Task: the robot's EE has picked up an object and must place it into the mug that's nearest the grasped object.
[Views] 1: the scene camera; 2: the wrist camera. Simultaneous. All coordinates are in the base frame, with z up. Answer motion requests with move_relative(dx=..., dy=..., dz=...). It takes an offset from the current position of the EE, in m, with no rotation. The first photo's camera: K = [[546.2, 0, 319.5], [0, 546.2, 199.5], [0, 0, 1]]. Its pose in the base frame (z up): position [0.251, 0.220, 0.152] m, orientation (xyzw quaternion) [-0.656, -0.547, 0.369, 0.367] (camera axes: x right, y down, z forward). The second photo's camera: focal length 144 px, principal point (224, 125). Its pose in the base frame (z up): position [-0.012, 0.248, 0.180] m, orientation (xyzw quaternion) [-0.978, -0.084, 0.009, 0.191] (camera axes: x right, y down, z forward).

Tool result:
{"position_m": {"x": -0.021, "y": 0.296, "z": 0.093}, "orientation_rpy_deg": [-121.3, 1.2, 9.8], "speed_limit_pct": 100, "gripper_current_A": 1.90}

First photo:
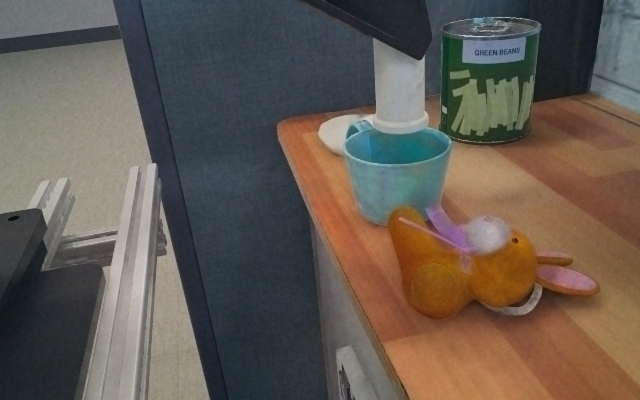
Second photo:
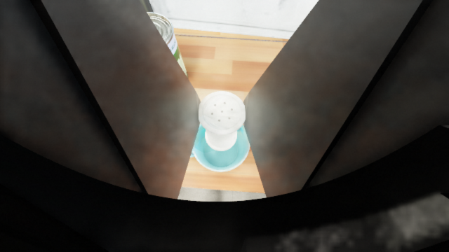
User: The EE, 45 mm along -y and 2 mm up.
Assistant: move_relative(dx=0.000, dy=-0.045, dz=0.002)
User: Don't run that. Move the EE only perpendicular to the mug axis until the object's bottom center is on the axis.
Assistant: move_relative(dx=0.000, dy=-0.002, dz=0.000)
